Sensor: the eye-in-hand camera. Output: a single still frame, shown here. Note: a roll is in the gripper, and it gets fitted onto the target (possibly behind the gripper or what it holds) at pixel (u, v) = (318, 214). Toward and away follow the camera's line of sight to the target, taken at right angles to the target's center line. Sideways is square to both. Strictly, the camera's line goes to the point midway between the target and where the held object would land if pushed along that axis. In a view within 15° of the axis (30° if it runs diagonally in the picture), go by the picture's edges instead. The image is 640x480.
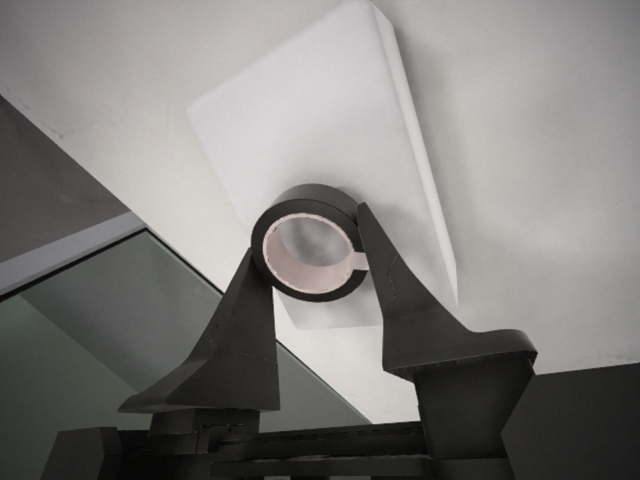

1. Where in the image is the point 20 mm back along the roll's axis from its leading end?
[307, 256]

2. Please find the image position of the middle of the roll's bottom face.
[316, 235]

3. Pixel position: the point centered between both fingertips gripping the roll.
[305, 232]

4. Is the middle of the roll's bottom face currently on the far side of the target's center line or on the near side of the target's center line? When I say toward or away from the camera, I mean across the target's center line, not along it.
Far side

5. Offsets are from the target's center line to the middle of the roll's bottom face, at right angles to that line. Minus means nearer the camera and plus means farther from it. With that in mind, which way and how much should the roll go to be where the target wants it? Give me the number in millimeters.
-3.4 mm

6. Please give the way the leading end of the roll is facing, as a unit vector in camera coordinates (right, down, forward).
[0.19, -0.49, 0.85]

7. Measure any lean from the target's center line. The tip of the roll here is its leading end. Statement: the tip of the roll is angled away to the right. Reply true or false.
false

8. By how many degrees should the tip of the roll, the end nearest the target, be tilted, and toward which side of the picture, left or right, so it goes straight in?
8.7° to the right

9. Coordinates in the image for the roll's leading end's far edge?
[288, 267]

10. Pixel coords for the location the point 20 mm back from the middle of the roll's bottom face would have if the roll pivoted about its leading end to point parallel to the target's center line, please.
[300, 254]

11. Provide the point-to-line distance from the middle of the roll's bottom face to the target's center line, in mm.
7.0 mm
